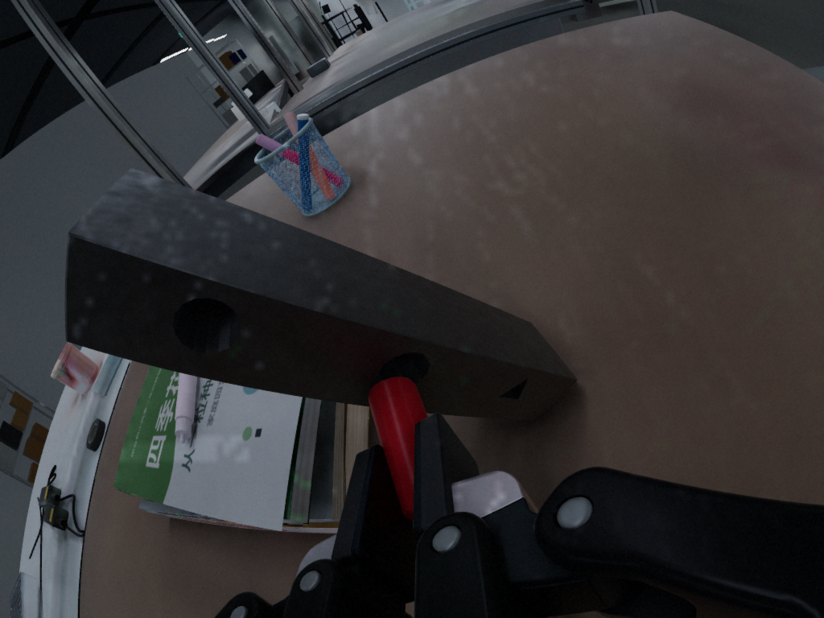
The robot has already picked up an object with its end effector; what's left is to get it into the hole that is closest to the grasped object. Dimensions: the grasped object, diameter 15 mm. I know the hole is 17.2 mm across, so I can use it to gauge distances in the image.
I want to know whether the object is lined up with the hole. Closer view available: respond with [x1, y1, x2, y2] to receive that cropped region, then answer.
[290, 300, 440, 450]
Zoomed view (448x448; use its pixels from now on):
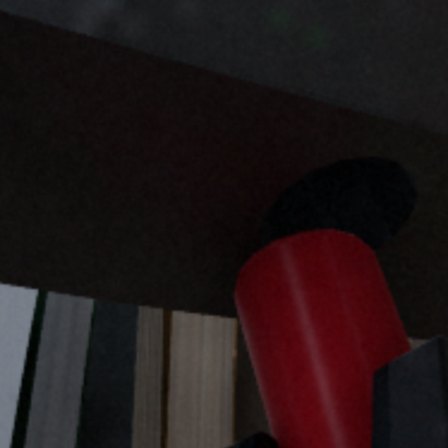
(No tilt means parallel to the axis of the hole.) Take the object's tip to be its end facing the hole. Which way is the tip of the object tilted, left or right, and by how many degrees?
Right, 3 degrees
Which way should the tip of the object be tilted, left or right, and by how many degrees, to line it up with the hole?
Left, 3 degrees
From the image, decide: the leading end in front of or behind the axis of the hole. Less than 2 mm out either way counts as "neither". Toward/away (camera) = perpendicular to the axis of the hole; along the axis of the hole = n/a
neither
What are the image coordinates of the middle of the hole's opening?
(340, 216)
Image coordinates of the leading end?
(302, 269)
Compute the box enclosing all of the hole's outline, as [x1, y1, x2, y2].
[260, 157, 417, 269]
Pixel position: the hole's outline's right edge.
(417, 183)
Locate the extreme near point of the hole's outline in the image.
(321, 165)
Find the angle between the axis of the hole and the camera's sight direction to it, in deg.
53
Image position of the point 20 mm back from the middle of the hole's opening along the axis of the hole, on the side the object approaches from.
(409, 370)
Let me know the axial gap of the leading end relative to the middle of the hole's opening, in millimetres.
4
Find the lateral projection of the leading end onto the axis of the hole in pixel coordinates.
(354, 247)
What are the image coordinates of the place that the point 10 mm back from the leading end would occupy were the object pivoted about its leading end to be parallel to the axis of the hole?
(333, 347)
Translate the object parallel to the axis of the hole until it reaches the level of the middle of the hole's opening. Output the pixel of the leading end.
(289, 237)
